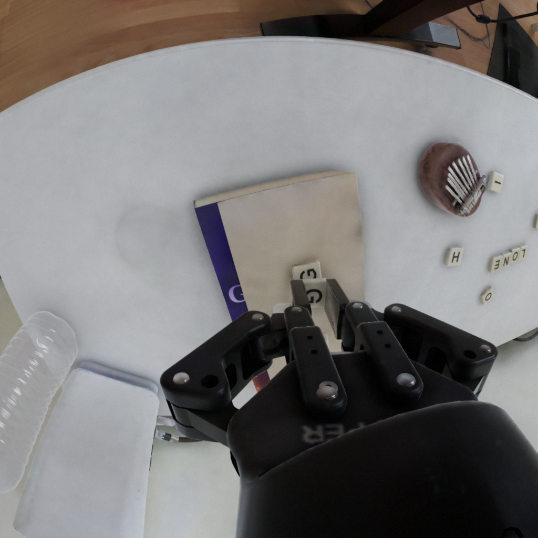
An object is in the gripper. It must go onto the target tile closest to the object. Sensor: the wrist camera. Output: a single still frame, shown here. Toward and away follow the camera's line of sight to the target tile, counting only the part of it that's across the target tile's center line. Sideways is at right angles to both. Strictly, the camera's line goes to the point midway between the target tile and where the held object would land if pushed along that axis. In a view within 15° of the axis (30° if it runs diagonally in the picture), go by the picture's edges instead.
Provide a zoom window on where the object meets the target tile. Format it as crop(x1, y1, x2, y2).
crop(250, 230, 350, 330)
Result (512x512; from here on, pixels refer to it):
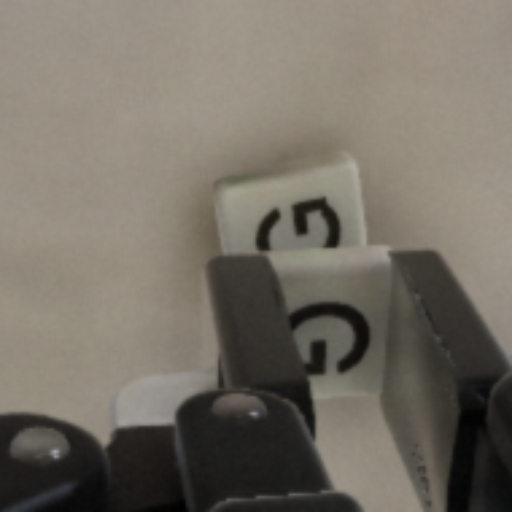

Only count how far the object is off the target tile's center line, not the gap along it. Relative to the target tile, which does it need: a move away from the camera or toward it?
toward

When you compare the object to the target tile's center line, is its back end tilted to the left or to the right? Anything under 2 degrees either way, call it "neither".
left

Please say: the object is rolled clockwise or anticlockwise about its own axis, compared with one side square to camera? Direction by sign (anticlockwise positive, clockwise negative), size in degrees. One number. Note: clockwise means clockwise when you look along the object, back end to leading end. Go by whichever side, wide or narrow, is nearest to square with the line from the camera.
-16

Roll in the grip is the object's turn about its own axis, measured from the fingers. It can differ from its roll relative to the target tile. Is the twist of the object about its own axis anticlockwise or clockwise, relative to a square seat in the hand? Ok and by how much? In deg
anticlockwise, 1 degree

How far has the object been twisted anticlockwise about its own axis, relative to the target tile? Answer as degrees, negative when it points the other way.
-8

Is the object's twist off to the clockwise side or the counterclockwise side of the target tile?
clockwise
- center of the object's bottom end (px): (315, 315)
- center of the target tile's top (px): (297, 240)
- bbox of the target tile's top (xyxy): [215, 159, 373, 317]
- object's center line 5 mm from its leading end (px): (321, 336)
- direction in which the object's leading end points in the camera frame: [-0.02, -0.45, 0.89]
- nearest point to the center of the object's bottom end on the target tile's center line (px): (324, 295)
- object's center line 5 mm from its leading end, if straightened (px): (325, 336)
